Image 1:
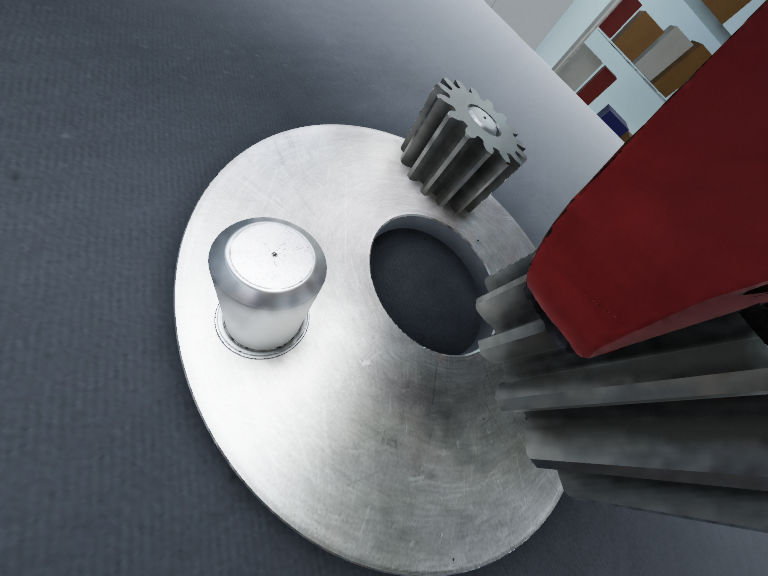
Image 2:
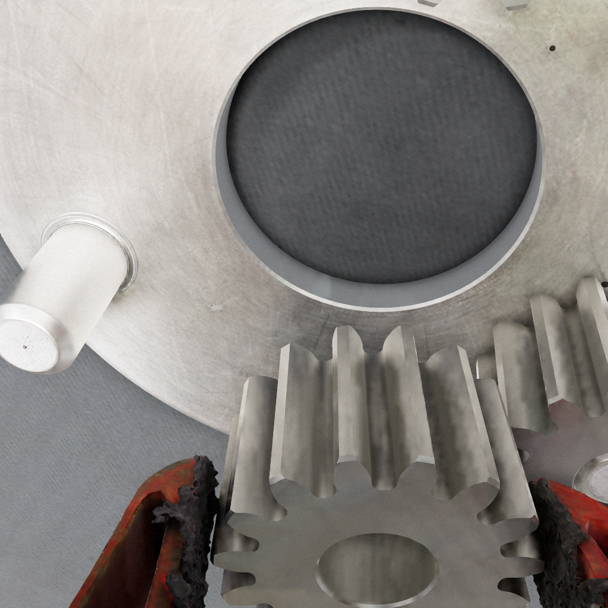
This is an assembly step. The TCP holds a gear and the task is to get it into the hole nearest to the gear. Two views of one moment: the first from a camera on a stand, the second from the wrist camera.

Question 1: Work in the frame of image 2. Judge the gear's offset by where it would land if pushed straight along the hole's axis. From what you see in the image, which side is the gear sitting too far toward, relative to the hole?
The right
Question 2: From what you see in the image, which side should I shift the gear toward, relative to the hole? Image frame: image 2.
The left
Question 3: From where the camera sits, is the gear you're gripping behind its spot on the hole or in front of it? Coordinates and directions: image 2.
Behind
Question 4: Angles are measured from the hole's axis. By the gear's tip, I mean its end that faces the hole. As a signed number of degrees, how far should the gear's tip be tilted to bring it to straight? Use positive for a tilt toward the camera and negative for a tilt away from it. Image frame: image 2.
+3.3°
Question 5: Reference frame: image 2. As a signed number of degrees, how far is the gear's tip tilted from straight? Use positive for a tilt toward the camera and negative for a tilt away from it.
-3.3°
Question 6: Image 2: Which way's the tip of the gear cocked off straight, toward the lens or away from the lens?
Away
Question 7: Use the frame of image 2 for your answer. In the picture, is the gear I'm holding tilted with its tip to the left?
Yes
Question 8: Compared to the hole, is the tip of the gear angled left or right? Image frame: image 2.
Left.
